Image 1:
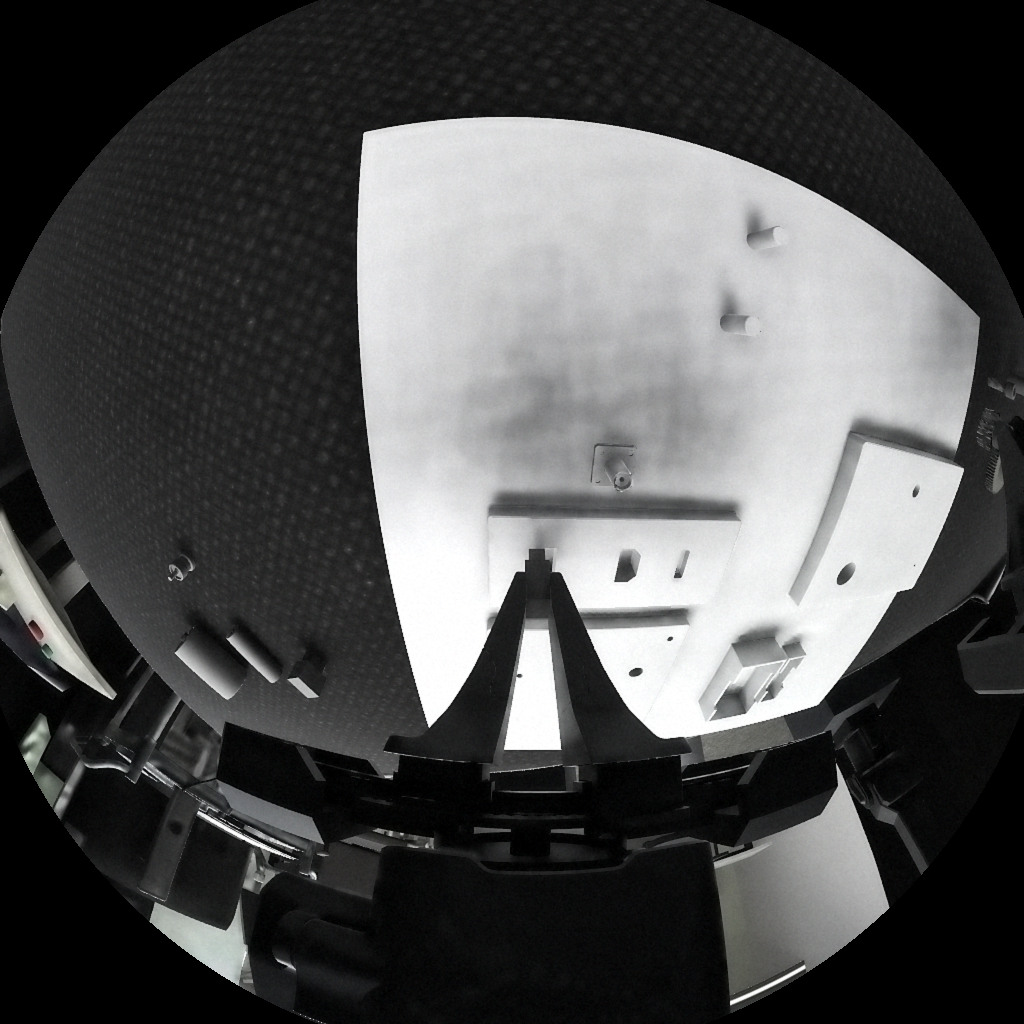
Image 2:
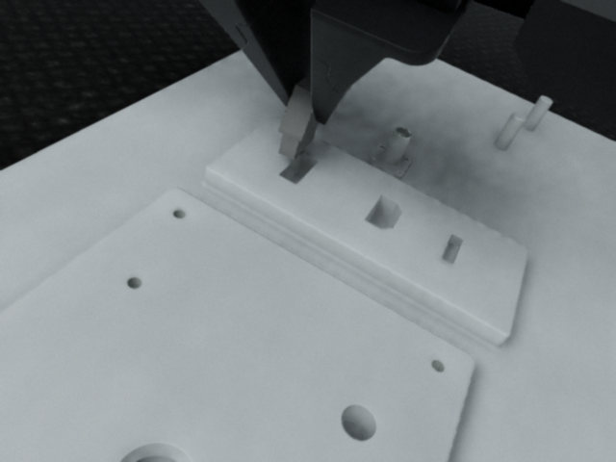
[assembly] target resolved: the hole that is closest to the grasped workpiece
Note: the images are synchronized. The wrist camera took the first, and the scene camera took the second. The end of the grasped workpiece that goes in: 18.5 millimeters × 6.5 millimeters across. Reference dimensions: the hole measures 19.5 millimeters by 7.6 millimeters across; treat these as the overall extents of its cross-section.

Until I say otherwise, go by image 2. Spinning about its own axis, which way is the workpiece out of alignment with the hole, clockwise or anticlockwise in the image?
It's out anticlockwise.
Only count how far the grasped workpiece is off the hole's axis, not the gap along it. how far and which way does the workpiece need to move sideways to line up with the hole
3.5 mm right
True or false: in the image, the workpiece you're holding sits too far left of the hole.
True
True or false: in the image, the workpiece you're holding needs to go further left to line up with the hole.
False
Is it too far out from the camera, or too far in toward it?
Too far out from the camera, 5.3 mm.
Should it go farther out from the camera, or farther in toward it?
Farther in toward the camera, 5.3 mm.
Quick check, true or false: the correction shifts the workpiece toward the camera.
True
